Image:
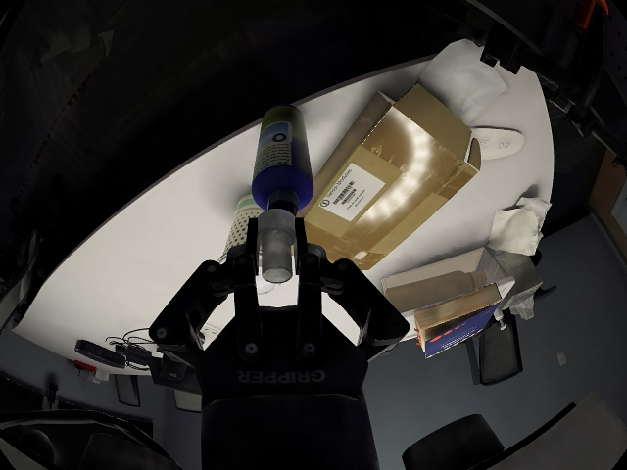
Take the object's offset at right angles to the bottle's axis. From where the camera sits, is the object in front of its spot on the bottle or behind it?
behind
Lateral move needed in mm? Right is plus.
5 mm
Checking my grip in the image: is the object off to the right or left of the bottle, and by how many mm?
Left, 5 mm
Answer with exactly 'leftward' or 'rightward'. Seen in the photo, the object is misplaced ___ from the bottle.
leftward
